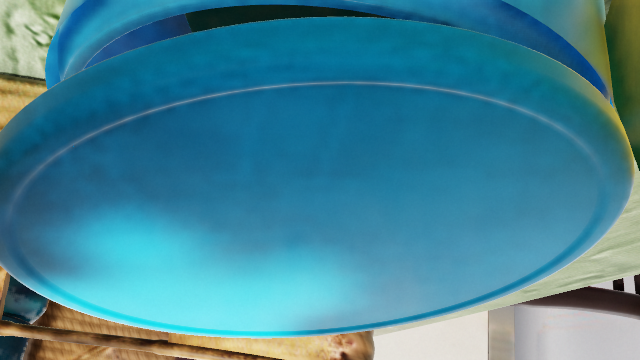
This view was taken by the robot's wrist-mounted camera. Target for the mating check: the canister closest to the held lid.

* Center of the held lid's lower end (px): x=310, y=227
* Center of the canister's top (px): x=321, y=168
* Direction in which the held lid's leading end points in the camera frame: [-0.07, -0.87, 0.49]
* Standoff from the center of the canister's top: 11.6 mm
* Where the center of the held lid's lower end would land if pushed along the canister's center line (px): x=318, y=166
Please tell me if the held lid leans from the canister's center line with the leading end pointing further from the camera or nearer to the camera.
Further
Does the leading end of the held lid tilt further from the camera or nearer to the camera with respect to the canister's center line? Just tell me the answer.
Further
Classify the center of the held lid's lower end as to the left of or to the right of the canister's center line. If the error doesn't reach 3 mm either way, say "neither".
neither
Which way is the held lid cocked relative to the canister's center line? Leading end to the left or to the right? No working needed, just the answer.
Left
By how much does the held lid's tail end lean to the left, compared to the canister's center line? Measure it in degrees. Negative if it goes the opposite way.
-10
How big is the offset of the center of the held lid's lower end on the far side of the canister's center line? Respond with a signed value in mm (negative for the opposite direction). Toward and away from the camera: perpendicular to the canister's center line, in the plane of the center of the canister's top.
-0.5
